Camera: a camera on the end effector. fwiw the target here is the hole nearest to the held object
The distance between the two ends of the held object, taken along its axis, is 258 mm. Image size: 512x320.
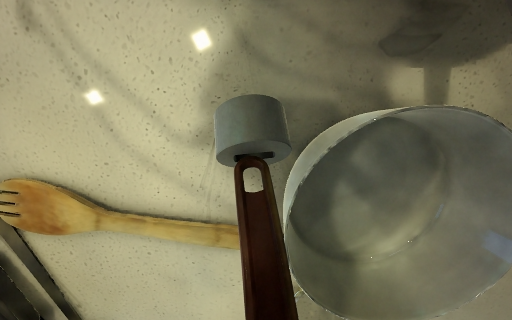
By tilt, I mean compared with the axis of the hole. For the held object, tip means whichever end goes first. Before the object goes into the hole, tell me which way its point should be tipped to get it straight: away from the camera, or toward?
Toward
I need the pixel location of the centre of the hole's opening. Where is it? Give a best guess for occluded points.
[254, 156]
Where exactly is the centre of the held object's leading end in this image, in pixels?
[249, 157]
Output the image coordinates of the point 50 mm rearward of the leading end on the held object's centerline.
[261, 246]
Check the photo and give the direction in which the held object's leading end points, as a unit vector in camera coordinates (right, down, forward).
[-0.12, -0.83, 0.55]
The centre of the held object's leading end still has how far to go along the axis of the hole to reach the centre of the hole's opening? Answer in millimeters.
1.4 mm
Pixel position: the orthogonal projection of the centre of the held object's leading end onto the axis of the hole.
[254, 158]
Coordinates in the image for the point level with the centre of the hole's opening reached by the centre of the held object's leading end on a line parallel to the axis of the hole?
[249, 155]
